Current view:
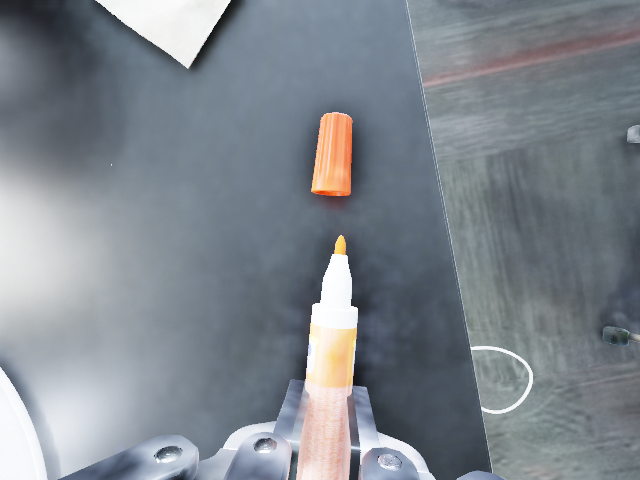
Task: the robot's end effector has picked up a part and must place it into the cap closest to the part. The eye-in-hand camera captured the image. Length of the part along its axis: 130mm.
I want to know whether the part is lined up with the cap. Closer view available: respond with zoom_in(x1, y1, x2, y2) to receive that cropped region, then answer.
zoom_in(250, 140, 440, 330)
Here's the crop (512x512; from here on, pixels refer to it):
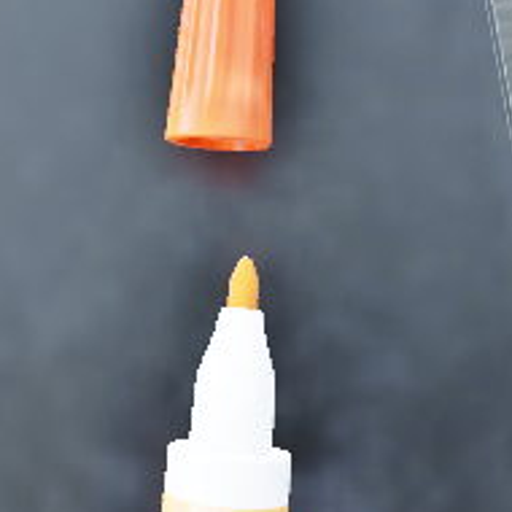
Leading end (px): (246, 256)
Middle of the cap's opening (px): (217, 143)
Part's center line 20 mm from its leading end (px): (233, 409)
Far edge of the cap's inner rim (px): (218, 148)
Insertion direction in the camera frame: [0.08, -1.00, -0.03]
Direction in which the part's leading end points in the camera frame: [0.09, -0.99, 0.07]
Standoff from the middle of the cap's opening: 15.0 mm
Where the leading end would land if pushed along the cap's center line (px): (255, 142)
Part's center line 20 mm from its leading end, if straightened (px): (234, 407)

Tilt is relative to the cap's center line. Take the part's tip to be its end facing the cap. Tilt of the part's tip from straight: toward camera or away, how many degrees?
Away, 6°

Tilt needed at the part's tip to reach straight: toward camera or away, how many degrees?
Toward, 6°

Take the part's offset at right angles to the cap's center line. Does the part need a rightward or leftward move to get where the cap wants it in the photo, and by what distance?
Leftward, 5.0 mm

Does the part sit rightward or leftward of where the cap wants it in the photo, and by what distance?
Rightward, 5.0 mm

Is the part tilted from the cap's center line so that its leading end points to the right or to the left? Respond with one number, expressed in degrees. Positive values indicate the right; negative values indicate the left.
0

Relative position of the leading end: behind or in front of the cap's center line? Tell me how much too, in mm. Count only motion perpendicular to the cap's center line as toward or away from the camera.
Can't tell exactly from this view: somewhere between 9.0 mm in front and 4.0 mm behind. A closer look or another angle would help.
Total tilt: 6°
